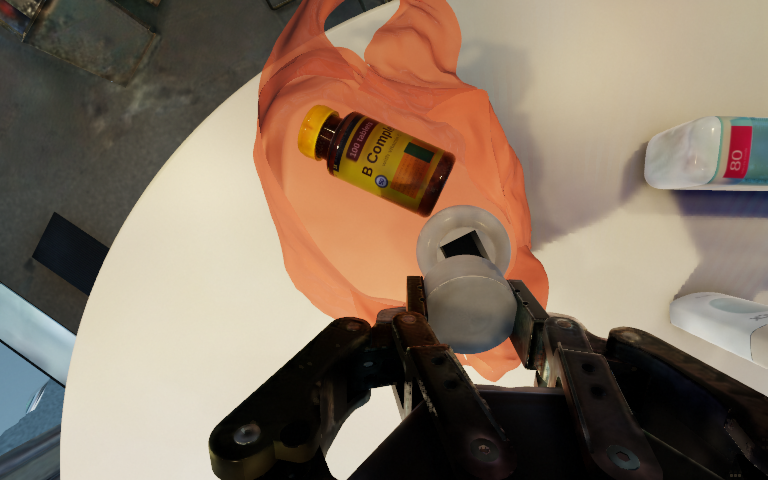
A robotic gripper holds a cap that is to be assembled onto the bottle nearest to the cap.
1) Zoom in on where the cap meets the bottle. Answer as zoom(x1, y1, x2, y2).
zoom(360, 200, 550, 390)
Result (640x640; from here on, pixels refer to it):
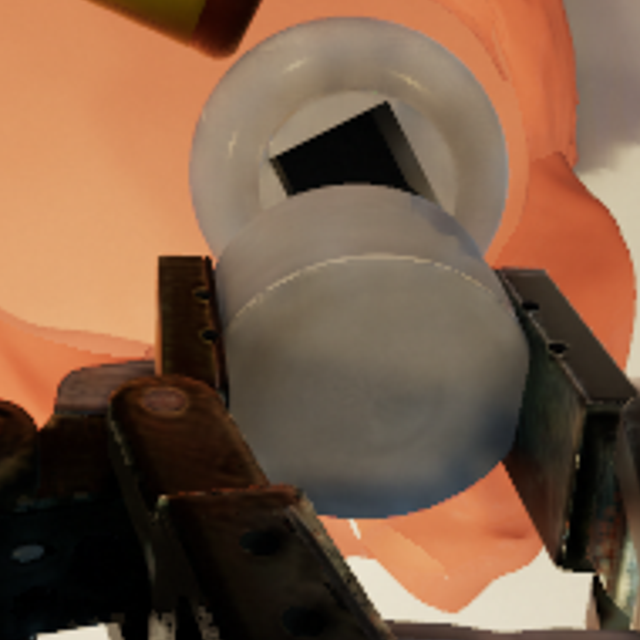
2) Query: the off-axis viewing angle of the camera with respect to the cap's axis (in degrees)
34 deg
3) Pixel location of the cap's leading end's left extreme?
(204, 311)
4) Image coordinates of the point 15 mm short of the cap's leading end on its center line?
(363, 377)
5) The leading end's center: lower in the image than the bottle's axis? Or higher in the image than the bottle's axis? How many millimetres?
Lower, 12.9 mm
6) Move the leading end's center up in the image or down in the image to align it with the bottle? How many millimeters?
Up, 12.9 mm
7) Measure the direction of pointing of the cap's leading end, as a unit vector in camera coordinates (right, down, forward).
[0.05, -0.43, 0.90]
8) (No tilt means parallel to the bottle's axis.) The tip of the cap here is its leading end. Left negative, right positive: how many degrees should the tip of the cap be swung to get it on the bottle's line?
4°
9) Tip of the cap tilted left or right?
Left
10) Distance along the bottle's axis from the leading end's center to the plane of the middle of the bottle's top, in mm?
Hard to tell when looking along the axis: probably 30 to 51 mm. A look from the side would help.
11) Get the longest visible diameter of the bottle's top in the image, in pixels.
198 px
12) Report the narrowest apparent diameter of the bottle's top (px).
191 px
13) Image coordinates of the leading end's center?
(347, 309)
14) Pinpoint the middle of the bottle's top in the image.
(357, 188)
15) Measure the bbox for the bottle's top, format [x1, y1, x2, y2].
[259, 91, 457, 284]
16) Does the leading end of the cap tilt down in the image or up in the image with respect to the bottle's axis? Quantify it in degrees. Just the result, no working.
Up, 22 deg
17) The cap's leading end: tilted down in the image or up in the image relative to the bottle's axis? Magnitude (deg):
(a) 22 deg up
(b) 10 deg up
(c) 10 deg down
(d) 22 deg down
a
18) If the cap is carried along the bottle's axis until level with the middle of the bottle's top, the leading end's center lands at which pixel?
(331, 267)
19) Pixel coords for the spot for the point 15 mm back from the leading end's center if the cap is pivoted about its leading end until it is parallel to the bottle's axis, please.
(356, 334)
